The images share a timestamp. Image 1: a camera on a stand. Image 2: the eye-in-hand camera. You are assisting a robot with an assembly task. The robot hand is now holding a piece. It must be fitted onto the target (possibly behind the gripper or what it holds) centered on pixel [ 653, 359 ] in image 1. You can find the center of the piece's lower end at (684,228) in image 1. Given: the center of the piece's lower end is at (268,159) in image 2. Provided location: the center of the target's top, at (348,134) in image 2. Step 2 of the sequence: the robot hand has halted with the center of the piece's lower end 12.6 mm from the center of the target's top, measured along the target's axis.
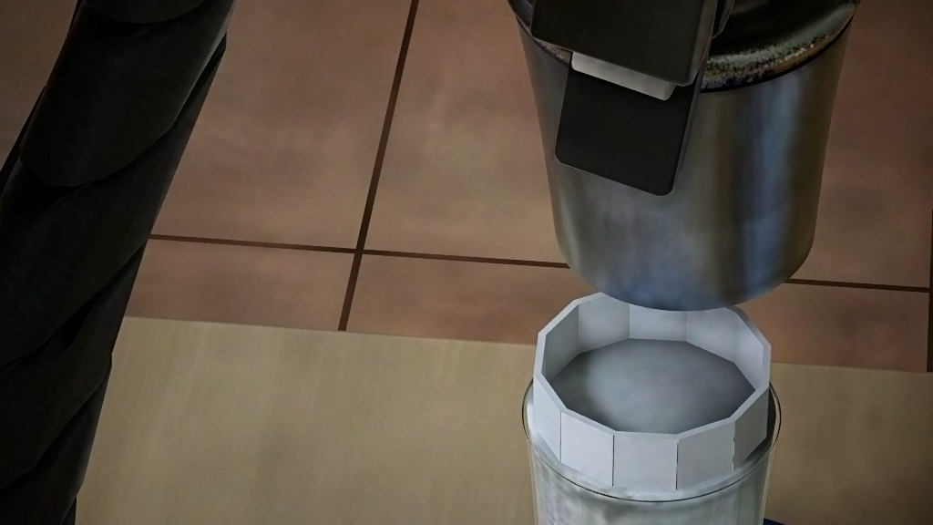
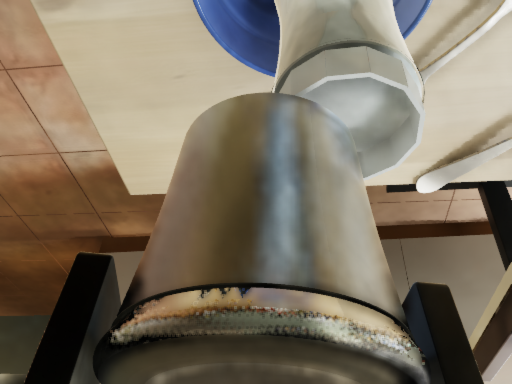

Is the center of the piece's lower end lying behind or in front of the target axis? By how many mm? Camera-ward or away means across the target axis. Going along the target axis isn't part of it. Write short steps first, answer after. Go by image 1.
Image 1: leading end at (684,228), target at (653,359)
Image 2: leading end at (268,159), target at (348,134)
Let g be the gap along the axis, d the offset away from image 1's camera, and s the offset to the right in image 1
s ≈ 5.1 mm
In image 1 it looks 24.4 mm out along the axis: 0.76 g + 0.65 d = 24.4
In image 2 it looks -22.4 mm across the axis (right is positive): -1.0 d + 0.05 s = -22.4
Solving: g = 12.7 mm, d = 22.7 mm
Final answer: 22.7 mm behind

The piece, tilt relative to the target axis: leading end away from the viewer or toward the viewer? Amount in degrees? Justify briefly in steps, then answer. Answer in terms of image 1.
Leading end at (684,228)
10 mm back along its center line: (684,186)
If it were straight, that would be at (686,186)
The difference has a component of 0.0 px toward the viewer
At about 3.38 px/mm, that's 0.0 / 3.38 = 0.0 mm
Its tail end leans asin(0.0 / 10) = 0° that way
Final answer: 0°

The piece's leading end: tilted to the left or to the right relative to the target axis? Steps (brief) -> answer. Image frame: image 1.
Leading end at (684,228)
10 mm back along its center line: (684,186)
If it were straight, that would be at (686,186)
The difference has a component of 1.5 px to the left
At about 5.47 px/mm, that's 1.5 / 5.47 = 0.3 mm
Its tail end leans asin(0.3 / 10) = 2° that way, so its leading end points to the right
Final answer: Right

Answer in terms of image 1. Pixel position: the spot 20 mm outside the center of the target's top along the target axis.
(655,275)

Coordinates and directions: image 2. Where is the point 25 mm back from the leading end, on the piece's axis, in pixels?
(265,234)

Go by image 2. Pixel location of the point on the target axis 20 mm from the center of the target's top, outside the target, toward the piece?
(354,185)

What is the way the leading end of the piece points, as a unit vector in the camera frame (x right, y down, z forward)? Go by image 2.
[0.05, -0.78, 0.62]

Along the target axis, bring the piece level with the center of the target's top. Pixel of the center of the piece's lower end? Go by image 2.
(270,129)

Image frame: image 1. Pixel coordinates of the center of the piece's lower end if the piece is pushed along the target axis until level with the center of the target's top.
(682,281)
